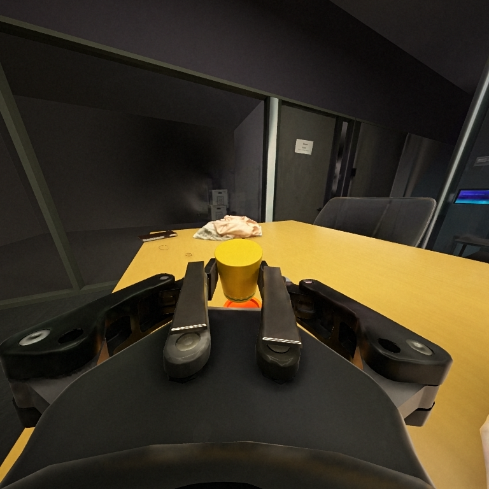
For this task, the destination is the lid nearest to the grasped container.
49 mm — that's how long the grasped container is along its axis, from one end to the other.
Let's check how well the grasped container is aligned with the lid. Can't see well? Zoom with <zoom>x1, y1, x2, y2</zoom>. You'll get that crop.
<zoom>150, 230, 290, 370</zoom>
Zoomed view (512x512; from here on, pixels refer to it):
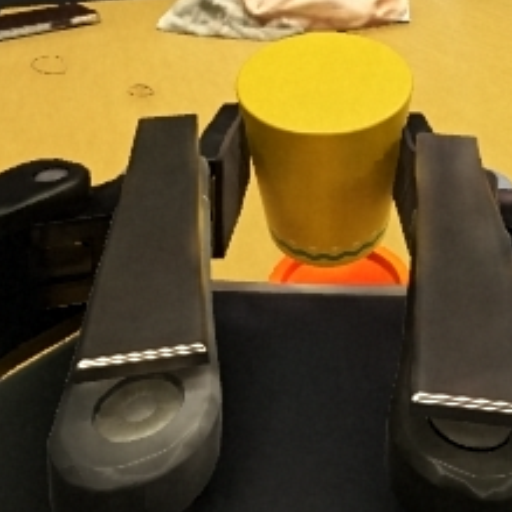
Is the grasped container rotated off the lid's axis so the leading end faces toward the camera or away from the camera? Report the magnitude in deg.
Away, 14°
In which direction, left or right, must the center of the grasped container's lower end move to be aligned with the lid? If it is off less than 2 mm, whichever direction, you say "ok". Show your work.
Leading end at [328, 216], lid at [340, 282]
Gap along the axis ≈ 34.3 mm
Pushed straight in, it lands at [329, 313]
Its miss has a component of 11.1 px left
Scale that way ≈ 3.18 px/mm
Offset = 11.1 / 3.18 = 3.5 mm
=> Right
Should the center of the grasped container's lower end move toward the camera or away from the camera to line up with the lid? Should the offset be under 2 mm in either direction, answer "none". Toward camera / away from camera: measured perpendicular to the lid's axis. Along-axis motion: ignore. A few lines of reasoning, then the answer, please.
Leading end at [328, 216], lid at [340, 282]
Gap along the axis ≈ 34.3 mm
Pushed straight in, it lands at [329, 313]
Its miss has a component of 30.1 px toward the camera
Scale that way ≈ 2.31 px/mm
Offset = 30.1 / 2.31 = 13.0 mm
=> Away
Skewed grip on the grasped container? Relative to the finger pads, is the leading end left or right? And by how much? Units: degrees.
Right, 3°
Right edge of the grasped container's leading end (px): [389, 215]
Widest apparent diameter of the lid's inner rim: 119 px
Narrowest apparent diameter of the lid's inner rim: 83 px
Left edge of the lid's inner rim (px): [280, 284]
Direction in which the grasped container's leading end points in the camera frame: [0.00, 0.84, 0.54]
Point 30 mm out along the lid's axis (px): [339, 203]
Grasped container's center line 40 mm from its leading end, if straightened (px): [326, 86]
